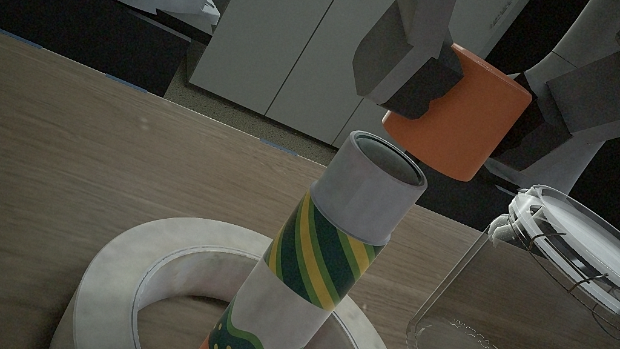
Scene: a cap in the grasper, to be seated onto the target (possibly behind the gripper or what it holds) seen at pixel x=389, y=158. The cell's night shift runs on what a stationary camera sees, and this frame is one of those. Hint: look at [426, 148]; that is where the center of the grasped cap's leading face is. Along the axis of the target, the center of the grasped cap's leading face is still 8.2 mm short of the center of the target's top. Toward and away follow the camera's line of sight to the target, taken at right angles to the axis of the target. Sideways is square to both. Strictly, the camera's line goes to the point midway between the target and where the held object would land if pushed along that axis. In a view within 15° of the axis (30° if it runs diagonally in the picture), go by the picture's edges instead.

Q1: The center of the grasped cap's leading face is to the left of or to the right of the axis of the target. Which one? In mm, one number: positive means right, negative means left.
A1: +5.9
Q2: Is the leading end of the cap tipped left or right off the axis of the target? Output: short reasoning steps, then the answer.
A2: Leading end at [426, 148]
20 mm back along its center line: [474, 80]
If it were straight, that would be at [476, 82]
The difference has a component of 2.6 px left
At about 4.26 px/mm, that's 2.6 / 4.26 = 0.6 mm
Its back end leans asin(0.6 / 20) = 2° that way, so its leading end points right
So: Right
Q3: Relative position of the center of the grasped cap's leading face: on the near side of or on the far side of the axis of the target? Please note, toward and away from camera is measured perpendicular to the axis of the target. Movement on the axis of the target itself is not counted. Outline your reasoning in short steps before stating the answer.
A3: Leading end at [426, 148], target at [389, 158]
Gap along the axis ≈ 8.2 mm
Pushed straight on, it lands at [407, 173]
Its miss has a component of 1.7 px to the near side
Scale that way ≈ 1.16 px/mm
Offset = 1.7 / 1.16 = 1.5 mm
So: Near side
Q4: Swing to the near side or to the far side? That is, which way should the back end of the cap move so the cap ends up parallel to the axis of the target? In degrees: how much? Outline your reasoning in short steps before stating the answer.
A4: Leading end at [426, 148]
20 mm back along its center line: [474, 80]
If it were straight, that would be at [476, 82]
The difference has a component of 0.2 px to the far side
At about 0.47 px/mm, that's 0.2 / 0.47 = 0.4 mm
Its back end leans asin(0.4 / 20) = 1° that way, so its leading end points to the near side
So: Near side, 1°
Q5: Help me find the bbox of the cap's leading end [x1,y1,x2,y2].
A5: [381, 117, 471, 181]
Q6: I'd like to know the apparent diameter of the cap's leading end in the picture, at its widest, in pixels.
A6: 107 px
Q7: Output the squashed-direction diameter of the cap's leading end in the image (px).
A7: 24 px
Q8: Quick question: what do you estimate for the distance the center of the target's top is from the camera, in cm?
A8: 14.3 cm
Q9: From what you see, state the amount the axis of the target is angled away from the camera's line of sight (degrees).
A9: 73°
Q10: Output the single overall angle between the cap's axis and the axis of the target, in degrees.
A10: 2°
